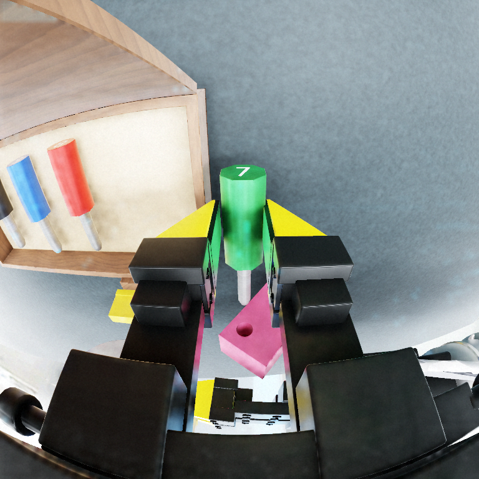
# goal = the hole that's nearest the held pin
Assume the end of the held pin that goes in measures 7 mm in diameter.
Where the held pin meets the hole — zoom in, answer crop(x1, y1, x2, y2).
crop(200, 250, 300, 350)
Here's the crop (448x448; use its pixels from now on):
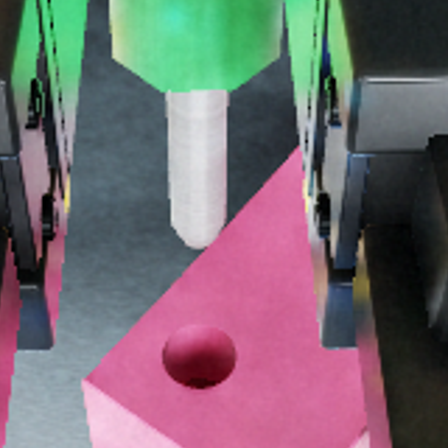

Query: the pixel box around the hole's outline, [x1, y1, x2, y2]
[161, 324, 237, 389]

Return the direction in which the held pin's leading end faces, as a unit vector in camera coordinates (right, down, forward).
[0.02, 0.81, 0.59]

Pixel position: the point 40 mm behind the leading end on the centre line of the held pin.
[196, 1]

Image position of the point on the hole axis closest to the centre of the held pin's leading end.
[201, 293]

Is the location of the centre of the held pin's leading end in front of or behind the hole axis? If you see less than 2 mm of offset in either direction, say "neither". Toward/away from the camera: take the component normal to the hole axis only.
Behind

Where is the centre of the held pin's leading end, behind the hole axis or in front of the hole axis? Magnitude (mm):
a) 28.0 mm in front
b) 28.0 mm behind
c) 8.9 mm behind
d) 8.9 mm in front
c

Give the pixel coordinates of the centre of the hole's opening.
[199, 356]

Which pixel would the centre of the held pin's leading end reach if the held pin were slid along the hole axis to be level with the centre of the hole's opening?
[196, 302]

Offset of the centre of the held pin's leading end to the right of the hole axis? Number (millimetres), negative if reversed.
-0.5

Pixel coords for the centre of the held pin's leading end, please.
[198, 237]

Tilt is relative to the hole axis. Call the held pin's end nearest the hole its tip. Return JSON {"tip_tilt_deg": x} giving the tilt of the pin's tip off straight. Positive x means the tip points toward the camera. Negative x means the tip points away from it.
{"tip_tilt_deg": 4}

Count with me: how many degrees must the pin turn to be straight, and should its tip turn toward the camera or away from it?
4 degrees, away from the camera.

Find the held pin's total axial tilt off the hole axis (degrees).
4°

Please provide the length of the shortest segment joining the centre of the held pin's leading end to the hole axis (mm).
8.9 mm
